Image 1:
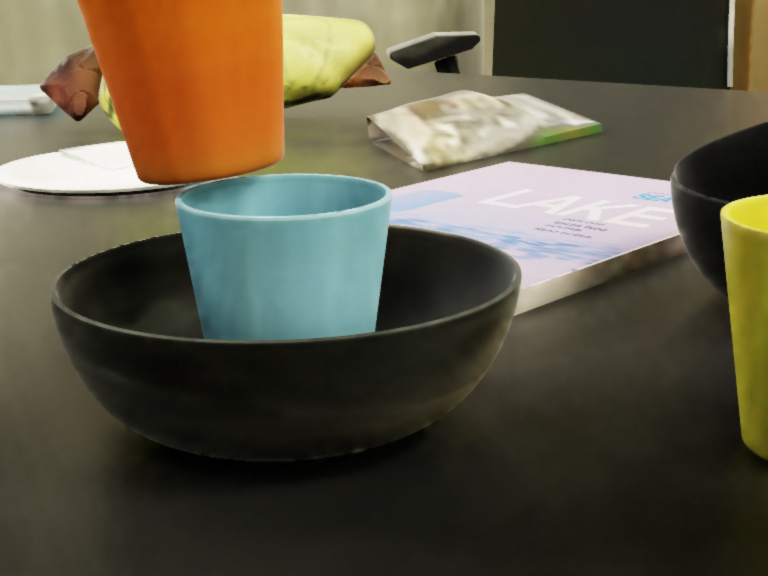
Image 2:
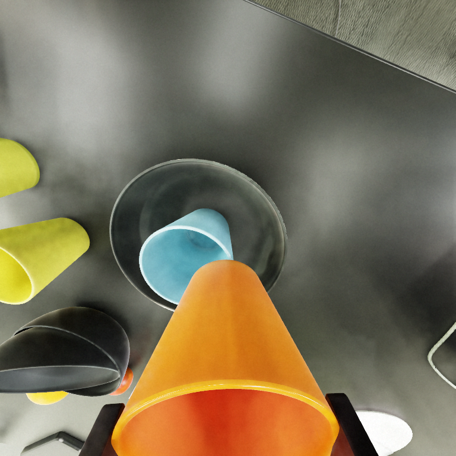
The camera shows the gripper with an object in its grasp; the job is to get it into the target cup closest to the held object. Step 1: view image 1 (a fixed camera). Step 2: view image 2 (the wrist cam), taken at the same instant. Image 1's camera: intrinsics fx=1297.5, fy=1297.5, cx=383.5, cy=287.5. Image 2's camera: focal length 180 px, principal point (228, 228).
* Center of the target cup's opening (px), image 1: (284, 193)
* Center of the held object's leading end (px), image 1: (212, 169)
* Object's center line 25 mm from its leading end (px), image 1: (200, 102)
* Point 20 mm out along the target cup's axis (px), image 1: (282, 138)
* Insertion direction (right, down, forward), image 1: [0.02, 0.96, 0.27]
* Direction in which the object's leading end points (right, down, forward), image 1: [0.14, 0.96, 0.26]
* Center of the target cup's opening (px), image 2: (186, 271)
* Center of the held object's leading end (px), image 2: (225, 288)
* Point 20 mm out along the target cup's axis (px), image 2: (177, 288)
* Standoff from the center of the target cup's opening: 6 mm
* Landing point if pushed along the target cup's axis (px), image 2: (225, 283)
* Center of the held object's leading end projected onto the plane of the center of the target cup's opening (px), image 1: (213, 184)
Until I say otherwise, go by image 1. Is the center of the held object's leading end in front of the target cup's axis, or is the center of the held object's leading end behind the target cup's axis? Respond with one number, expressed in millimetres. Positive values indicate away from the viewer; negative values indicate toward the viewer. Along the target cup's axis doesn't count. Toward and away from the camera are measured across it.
21
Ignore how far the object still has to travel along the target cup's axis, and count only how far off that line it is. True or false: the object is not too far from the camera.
False
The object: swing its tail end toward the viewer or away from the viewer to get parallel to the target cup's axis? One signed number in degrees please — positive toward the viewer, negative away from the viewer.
1
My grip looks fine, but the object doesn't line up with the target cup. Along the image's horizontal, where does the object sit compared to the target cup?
To the left of it.
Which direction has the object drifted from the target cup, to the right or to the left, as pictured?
It has drifted to the left.
